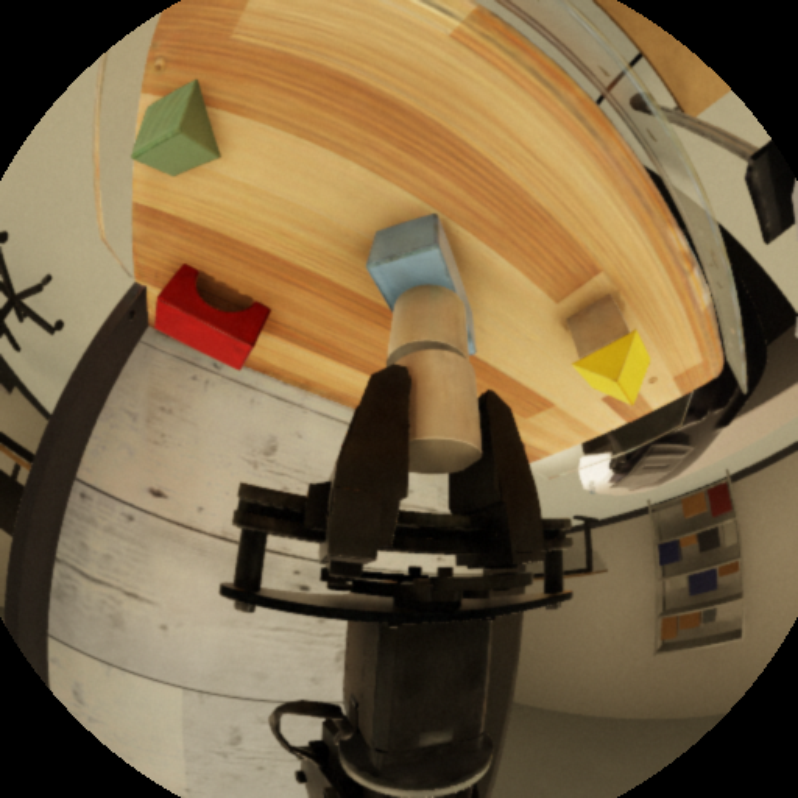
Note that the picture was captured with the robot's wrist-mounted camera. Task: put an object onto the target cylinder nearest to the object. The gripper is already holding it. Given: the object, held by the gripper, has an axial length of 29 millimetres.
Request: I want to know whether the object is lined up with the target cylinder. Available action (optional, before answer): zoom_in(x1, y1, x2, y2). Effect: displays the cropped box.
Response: zoom_in(340, 300, 520, 480)
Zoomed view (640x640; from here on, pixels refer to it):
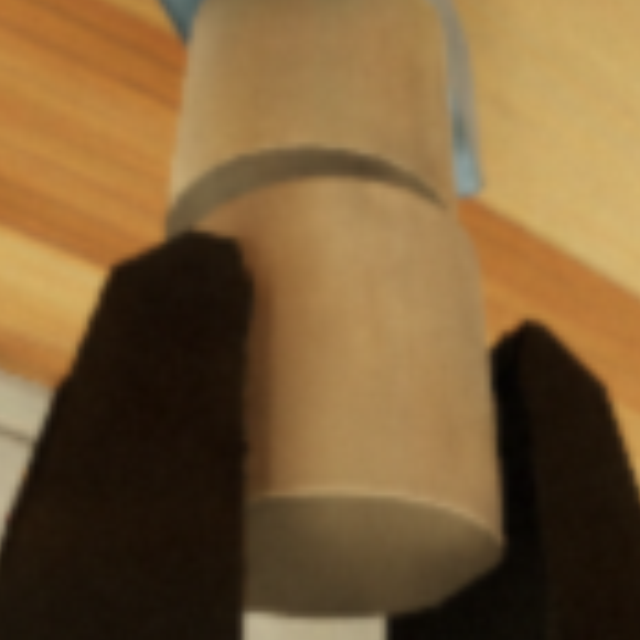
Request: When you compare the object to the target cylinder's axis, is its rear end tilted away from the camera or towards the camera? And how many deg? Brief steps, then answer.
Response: If it were straight, the object would be seen about 53° from end-on
It's seen about 54° from end-on
Its rear end leans 54 - 53 = 1° away from the camera, so its leading end points towards the camera
=> away, 1°
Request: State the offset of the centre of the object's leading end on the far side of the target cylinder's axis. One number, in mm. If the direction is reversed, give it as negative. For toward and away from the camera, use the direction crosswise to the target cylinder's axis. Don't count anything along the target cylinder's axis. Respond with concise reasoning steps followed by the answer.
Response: Leading end at (329, 273), target cylinder at (311, 247)
Gap along the axis ≈ 3.2 mm
Pushed straight on, it lands at (329, 246)
Its miss has a component of 2.1 px towards the camera
Scale that way ≈ 6.38 px/mm
Offset = 2.1 / 6.38 = 0.3 mm
=> -0.3
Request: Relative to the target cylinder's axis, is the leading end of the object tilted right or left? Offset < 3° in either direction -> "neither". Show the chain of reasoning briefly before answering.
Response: Leading end at (329, 273)
20 mm back along its center line: (330, 464)
If it were straight, that would be at (322, 463)
The difference has a component of 7.6 px right
At about 11.77 px/mm, that's 7.6 / 11.77 = 0.6 mm
Its rear end leans asin(0.6 / 20) = 2° that way, so its leading end points left
=> neither
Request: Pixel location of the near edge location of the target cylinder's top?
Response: (312, 145)
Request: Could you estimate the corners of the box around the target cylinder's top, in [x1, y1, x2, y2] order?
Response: [163, 146, 457, 329]
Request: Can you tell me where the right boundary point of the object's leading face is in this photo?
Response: (477, 275)
